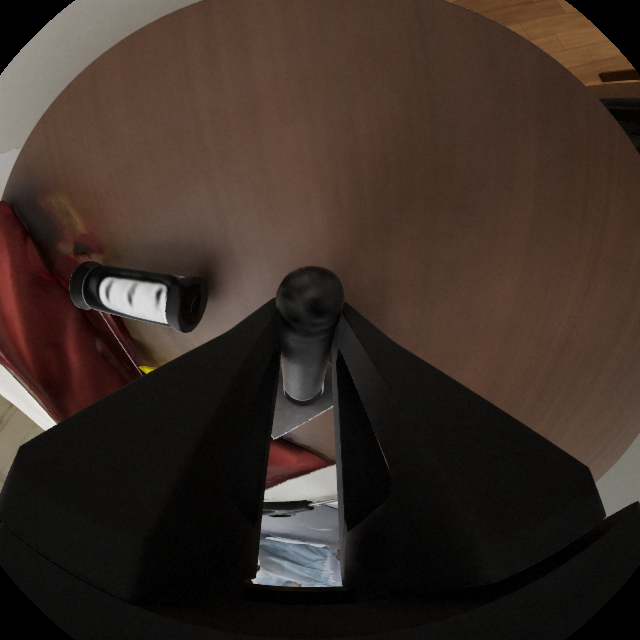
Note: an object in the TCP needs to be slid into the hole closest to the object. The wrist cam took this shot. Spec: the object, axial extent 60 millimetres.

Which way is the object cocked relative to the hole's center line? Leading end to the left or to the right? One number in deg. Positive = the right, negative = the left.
-1
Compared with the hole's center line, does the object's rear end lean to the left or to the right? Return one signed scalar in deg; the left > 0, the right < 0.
-1
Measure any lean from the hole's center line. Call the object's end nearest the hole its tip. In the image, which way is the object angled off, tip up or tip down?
Tip down
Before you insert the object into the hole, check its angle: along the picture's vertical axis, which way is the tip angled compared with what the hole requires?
Down
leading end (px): [302, 386]
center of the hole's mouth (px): [303, 386]
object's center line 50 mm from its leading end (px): [307, 310]
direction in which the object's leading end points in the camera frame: [-0.08, 0.61, 0.79]
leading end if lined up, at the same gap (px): [303, 385]
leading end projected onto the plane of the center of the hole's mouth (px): [302, 386]
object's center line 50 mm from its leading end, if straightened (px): [302, 354]
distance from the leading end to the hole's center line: 1 mm
